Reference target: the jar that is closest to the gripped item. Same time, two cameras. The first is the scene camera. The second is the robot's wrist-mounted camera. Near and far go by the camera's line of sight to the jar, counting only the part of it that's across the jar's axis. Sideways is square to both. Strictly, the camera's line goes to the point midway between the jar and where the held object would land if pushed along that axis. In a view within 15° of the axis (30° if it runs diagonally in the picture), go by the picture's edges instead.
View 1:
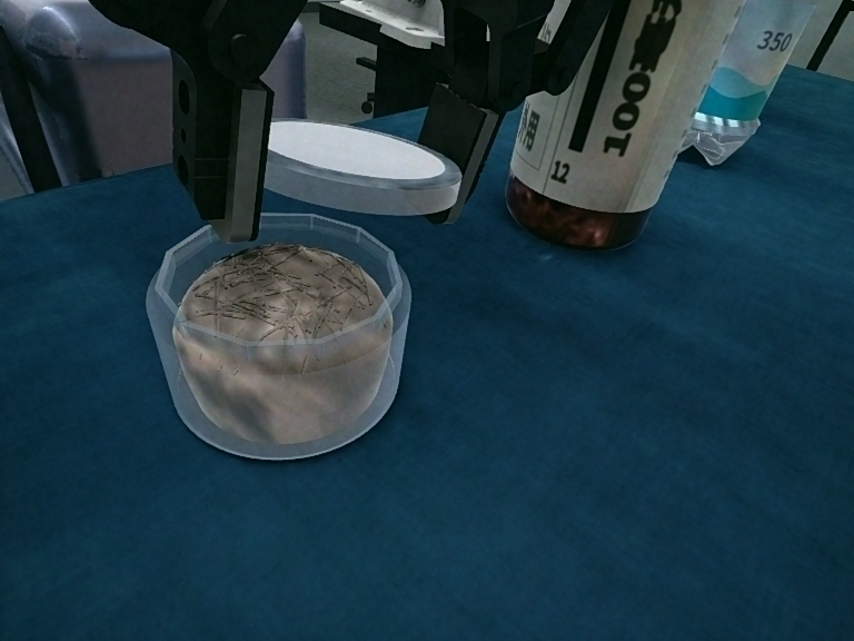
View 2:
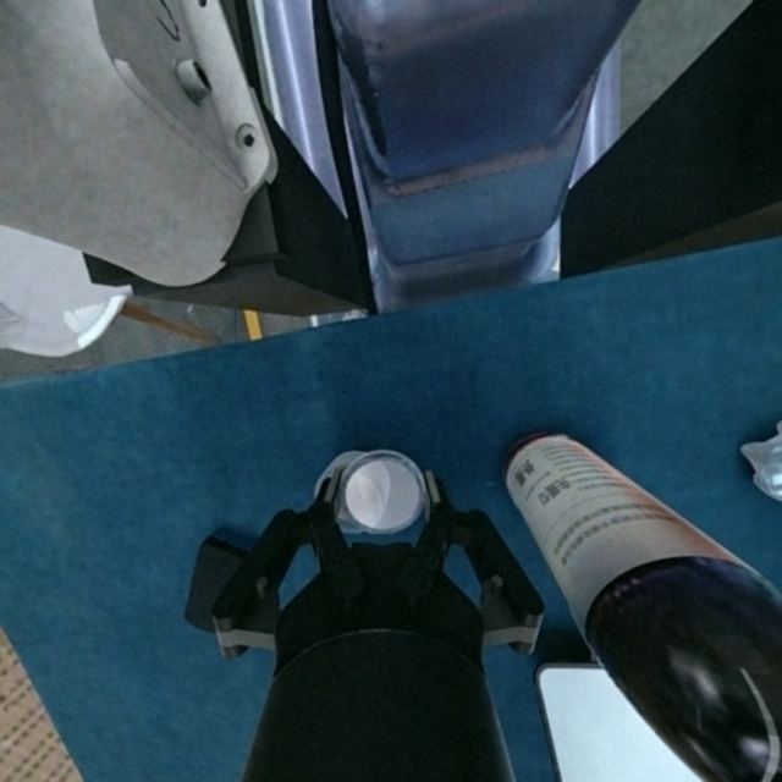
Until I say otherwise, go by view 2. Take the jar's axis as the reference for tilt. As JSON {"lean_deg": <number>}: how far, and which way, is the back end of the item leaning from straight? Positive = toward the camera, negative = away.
{"lean_deg": 7.0}
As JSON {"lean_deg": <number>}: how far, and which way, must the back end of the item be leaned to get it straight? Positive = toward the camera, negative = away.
{"lean_deg": -7.0}
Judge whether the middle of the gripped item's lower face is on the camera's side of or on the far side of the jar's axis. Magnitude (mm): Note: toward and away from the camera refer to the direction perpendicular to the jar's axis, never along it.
Camera's side, 29.8 mm
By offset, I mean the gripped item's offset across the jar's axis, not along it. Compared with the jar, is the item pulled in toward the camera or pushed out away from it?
Pulled in
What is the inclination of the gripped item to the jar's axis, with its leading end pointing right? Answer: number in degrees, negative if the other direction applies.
-7.4
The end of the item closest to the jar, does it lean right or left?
It leans left.
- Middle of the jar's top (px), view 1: (285, 268)
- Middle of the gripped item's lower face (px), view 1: (348, 173)
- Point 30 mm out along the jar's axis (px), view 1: (278, 141)
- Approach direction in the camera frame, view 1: [-0.13, 0.77, 0.62]
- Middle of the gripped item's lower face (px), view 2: (382, 490)
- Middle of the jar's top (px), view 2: (347, 503)
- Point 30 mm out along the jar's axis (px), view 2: (334, 530)
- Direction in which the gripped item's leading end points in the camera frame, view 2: [-0.03, -0.14, 0.99]
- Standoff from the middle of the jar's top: 9.7 mm
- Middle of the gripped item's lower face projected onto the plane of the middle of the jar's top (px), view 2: (384, 483)
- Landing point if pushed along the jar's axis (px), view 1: (347, 205)
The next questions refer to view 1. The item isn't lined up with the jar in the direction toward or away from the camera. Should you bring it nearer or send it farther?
Nearer
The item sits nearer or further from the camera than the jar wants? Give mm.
Further, 32.8 mm.
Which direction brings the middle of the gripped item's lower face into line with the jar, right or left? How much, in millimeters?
Left, 15.8 mm
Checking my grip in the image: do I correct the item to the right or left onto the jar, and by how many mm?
Left, 15.8 mm
